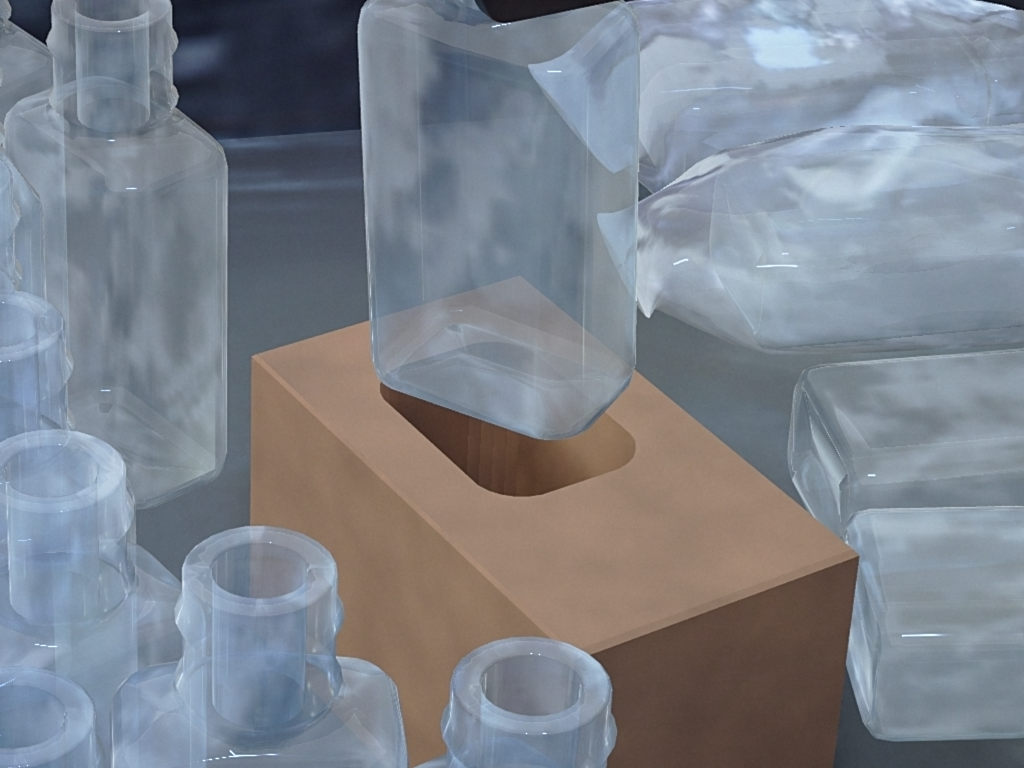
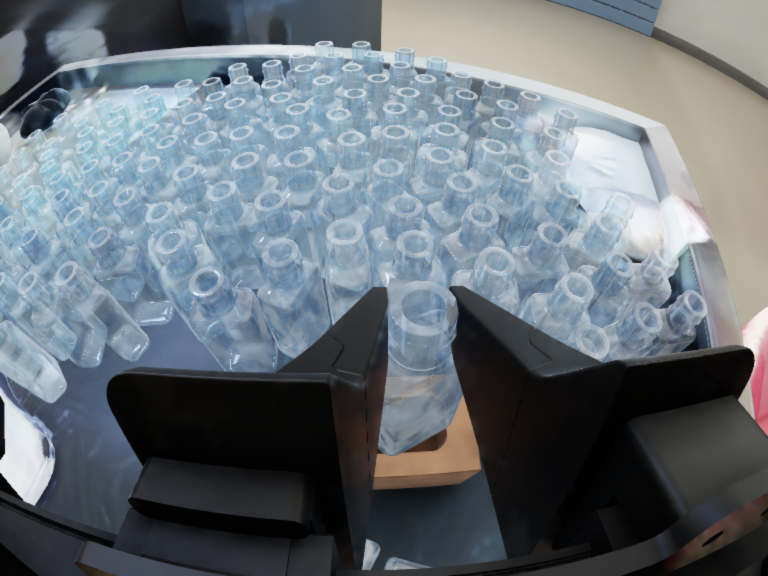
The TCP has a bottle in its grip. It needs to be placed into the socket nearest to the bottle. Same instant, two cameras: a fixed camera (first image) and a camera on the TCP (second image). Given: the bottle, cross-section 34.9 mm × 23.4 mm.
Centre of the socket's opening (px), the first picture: (506, 416)
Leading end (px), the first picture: (503, 379)
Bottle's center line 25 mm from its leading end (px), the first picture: (501, 231)
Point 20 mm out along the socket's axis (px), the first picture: (513, 295)
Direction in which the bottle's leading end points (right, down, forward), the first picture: [0.01, 0.81, 0.59]
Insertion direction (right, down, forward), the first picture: [-0.05, 0.84, 0.54]
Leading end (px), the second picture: (408, 421)
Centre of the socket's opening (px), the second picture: (403, 424)
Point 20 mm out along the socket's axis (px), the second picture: (407, 410)
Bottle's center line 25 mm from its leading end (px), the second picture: (411, 398)
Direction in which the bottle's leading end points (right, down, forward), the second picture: [0.00, 0.64, 0.77]
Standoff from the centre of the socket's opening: 5.2 mm
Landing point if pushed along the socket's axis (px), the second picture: (407, 424)
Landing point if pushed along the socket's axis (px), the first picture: (501, 410)
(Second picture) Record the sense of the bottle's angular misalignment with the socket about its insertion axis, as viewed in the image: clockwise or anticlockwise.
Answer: anticlockwise
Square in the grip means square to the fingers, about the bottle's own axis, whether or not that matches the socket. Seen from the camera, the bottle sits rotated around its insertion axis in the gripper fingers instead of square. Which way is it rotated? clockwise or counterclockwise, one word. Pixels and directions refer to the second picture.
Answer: counterclockwise
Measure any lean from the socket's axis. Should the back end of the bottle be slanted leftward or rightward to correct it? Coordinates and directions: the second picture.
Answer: It should be slanted rightward.
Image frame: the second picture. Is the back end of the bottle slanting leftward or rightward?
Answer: It slants leftward.
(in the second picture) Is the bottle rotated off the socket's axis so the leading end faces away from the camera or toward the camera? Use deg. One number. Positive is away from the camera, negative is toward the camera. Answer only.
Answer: -4
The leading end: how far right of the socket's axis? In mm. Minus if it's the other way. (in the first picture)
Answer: -0.8
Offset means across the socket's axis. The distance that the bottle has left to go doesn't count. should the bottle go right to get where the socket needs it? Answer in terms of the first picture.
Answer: yes
